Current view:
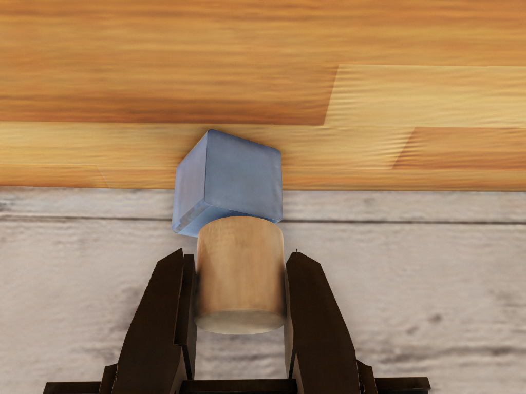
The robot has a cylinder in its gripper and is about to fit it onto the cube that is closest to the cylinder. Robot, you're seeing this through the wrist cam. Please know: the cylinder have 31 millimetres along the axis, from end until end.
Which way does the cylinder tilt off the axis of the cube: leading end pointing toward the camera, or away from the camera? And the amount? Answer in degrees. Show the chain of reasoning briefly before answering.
Leading end at (240, 234)
30 mm back along its center line: (240, 322)
If it were straight, that would be at (239, 323)
The difference has a component of 1.5 px toward the camera
At about 0.61 px/mm, that's 1.5 / 0.61 = 2.5 mm
Its tail end leans asin(2.5 / 30) = 5° that way, so its leading end points away from the camera
Answer: 5° away

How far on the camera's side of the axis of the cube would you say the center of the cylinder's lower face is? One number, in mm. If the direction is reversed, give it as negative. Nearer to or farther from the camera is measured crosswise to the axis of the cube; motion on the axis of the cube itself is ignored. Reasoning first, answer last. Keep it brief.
Leading end at (240, 234), cube at (225, 227)
Gap along the axis ≈ 4.3 mm
Pushed straight on, it lands at (240, 222)
Its miss has a component of 4.8 px toward the camera
Scale that way ≈ 1.08 px/mm
Offset = 4.8 / 1.08 = 4.4 mm
Answer: 4.4

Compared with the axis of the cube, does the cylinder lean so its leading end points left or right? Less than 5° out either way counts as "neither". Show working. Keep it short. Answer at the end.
Leading end at (240, 234)
30 mm back along its center line: (240, 322)
If it were straight, that would be at (239, 323)
The difference has a component of 1.2 px right
At about 3.22 px/mm, that's 1.2 / 3.22 = 0.4 mm
Its tail end leans asin(0.4 / 30) = 1° that way, so its leading end points left
Answer: neither
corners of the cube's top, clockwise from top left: (171, 232), (204, 203), (283, 221), (242, 246)
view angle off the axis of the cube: 68°
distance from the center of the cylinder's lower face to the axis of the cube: 6.8 mm
